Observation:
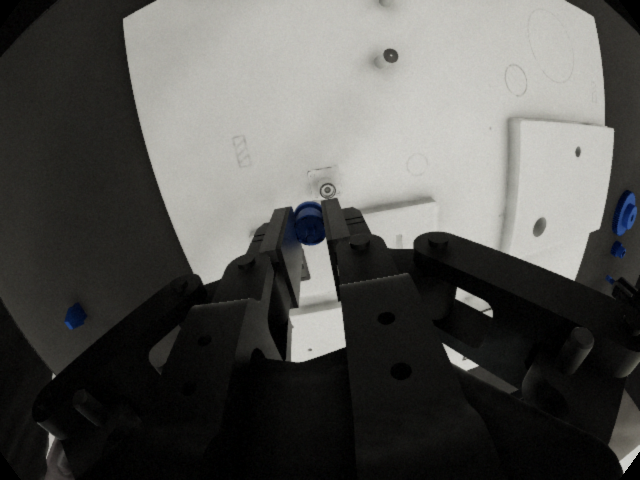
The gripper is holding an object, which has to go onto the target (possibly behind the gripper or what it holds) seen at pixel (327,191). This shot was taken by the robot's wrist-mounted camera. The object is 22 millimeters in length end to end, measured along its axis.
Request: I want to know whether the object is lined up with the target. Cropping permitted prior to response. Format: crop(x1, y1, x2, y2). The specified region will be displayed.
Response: crop(250, 160, 350, 260)
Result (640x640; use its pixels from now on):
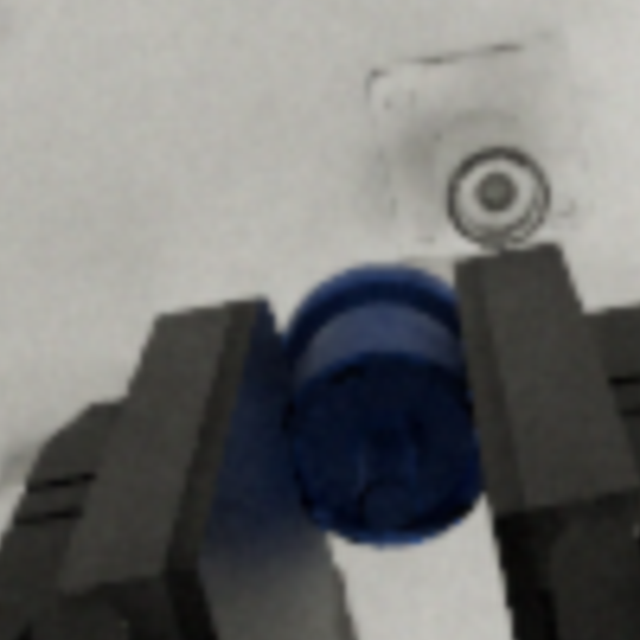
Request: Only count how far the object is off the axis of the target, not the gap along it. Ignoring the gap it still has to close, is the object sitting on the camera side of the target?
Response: No
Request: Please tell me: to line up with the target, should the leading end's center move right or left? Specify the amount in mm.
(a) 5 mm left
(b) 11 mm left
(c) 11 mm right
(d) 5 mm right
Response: c
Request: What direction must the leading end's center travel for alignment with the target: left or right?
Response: right
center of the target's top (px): (498,199)
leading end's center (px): (384,359)
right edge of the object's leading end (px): (488,340)
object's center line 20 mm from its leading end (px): (384,490)
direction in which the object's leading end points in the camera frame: [-0.03, -0.46, 0.89]
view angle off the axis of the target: 16.9°
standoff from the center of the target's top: 22 mm
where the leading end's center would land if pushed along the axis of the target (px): (376,262)
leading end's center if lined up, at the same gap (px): (527,287)
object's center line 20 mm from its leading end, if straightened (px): (394,486)
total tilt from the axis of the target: 1.9°
